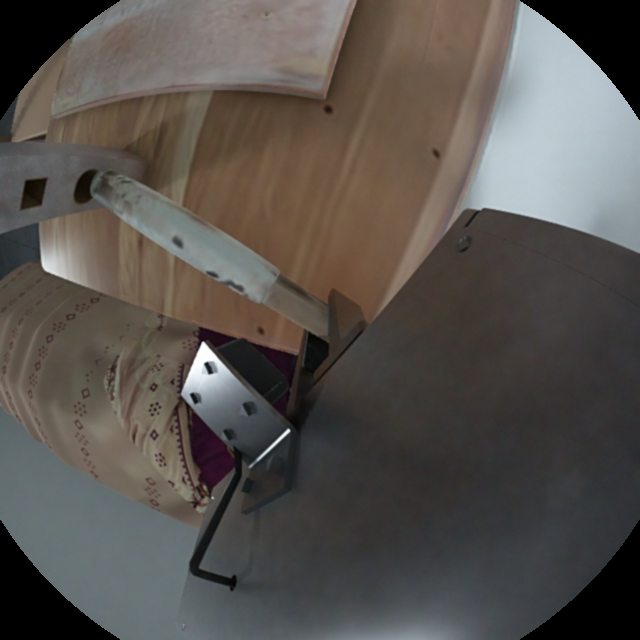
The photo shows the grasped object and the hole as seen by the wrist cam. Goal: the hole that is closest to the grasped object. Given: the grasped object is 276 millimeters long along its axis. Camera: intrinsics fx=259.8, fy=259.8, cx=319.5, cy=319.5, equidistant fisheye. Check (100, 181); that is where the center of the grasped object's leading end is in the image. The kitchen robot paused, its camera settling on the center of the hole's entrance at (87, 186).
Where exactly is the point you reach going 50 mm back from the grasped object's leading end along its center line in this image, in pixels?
(144, 209)
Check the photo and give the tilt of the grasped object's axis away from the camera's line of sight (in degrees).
46.9°
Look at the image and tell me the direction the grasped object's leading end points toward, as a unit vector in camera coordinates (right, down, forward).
[-0.82, -0.51, -0.24]
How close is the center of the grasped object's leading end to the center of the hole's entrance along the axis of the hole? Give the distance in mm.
16 mm
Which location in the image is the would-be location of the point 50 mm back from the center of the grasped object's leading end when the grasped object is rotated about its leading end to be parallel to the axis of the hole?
(145, 207)
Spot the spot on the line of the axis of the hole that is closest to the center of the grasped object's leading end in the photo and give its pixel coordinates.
(98, 193)
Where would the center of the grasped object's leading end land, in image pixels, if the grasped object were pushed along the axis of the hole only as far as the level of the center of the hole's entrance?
(88, 175)
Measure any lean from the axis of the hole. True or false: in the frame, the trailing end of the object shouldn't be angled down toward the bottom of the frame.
True
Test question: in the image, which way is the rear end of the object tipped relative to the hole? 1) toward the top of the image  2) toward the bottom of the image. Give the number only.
2
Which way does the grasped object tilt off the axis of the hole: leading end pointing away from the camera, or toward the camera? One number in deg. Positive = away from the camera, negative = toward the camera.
0.6
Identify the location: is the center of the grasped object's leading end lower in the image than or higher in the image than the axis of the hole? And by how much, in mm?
Higher, 8 mm
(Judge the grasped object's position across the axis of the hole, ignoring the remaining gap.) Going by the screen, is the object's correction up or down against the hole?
The correction is down on the screen.
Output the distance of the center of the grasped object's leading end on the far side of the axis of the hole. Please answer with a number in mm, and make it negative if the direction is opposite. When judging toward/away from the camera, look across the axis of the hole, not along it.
-5
